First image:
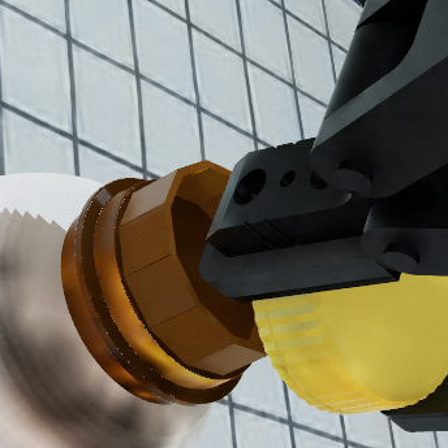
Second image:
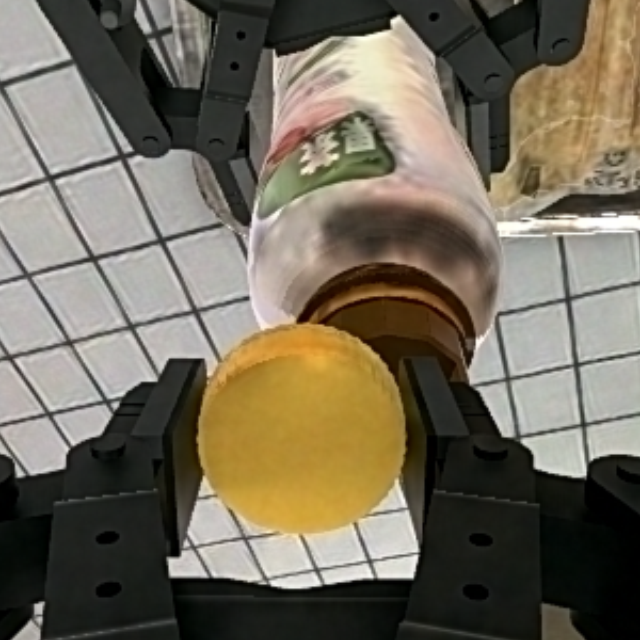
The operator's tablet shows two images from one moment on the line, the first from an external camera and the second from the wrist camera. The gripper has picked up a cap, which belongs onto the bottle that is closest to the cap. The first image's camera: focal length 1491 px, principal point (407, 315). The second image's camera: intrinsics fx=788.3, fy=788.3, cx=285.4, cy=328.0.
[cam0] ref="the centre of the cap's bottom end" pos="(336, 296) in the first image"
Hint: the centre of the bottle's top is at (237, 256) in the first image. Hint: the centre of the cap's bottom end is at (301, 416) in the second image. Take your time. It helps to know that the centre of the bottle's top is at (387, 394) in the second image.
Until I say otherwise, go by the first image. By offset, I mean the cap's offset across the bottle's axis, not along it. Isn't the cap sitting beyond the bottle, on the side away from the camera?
Yes
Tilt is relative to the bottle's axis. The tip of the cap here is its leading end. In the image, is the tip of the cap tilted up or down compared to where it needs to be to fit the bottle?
up
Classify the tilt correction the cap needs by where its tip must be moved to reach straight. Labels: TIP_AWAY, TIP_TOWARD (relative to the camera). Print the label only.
TIP_TOWARD
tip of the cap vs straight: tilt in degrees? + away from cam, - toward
+13.4°
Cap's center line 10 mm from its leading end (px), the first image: (380, 290)
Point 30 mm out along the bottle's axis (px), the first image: (385, 184)
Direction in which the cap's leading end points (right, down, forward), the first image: [-0.76, 0.10, 0.64]
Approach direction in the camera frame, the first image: [-0.81, 0.35, 0.47]
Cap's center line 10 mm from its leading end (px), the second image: (301, 439)
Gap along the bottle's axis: 6.7 mm
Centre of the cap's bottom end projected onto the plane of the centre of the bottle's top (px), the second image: (302, 393)
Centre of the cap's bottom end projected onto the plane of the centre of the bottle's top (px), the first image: (305, 310)
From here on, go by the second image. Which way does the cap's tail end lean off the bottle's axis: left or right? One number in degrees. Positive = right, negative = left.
1.5
